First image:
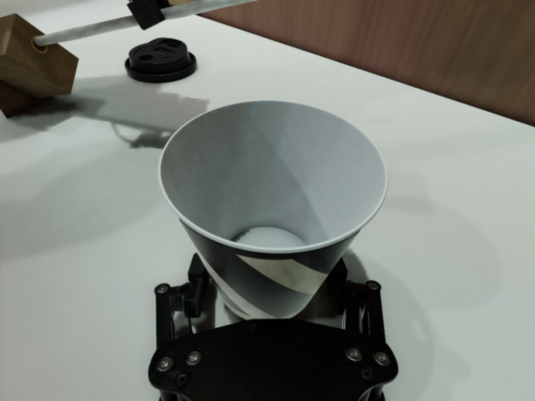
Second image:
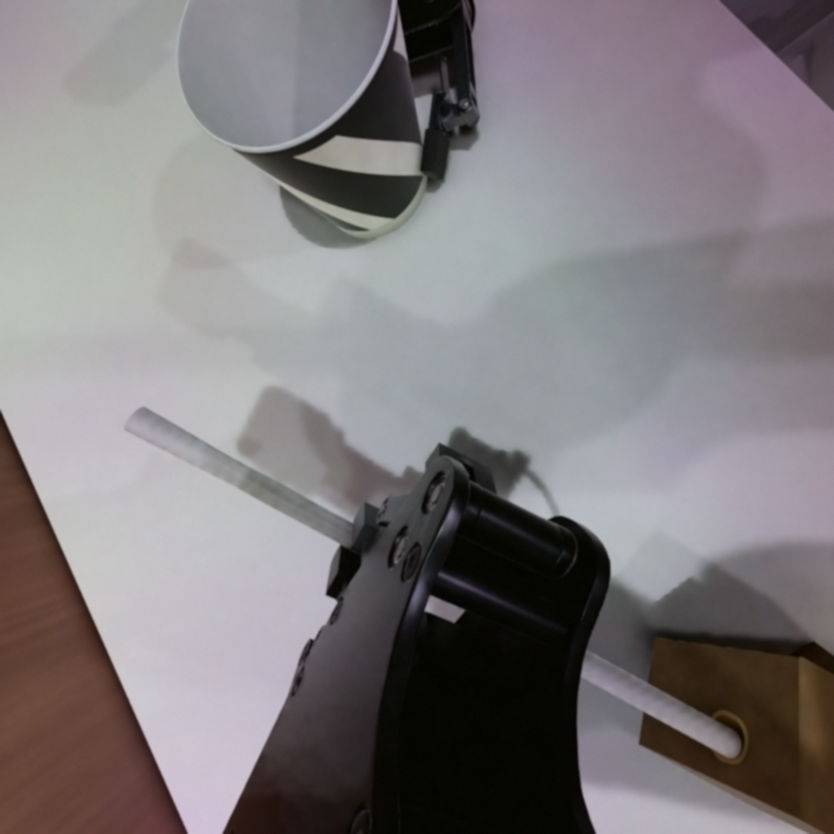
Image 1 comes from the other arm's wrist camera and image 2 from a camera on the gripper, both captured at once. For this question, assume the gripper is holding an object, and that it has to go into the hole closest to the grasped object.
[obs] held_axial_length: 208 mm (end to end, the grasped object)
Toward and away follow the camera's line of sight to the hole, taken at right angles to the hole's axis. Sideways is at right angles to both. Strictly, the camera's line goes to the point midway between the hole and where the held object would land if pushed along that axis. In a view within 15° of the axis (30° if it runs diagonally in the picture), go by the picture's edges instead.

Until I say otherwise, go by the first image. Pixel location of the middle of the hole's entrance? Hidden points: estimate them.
[39, 44]
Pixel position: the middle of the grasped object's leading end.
[38, 41]
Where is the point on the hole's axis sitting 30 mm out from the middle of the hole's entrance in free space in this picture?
[63, 39]
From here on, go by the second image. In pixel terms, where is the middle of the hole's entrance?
[727, 736]
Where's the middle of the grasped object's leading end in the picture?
[729, 743]
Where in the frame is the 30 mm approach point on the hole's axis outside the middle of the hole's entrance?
[644, 690]
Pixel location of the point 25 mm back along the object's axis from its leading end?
[659, 704]
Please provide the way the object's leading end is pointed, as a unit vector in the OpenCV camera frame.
[0.88, 0.48, 0.01]
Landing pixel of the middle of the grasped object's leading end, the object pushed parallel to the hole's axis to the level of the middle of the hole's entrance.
[731, 744]
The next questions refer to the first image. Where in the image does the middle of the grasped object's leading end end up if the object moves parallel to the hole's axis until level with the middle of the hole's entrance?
[38, 41]
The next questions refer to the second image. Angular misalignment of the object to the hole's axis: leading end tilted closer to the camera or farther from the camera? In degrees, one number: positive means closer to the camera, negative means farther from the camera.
0
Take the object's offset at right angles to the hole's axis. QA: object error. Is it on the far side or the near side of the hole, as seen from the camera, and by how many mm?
Near side, 1.8 mm
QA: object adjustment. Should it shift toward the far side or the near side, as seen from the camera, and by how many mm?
Far side, 1.8 mm
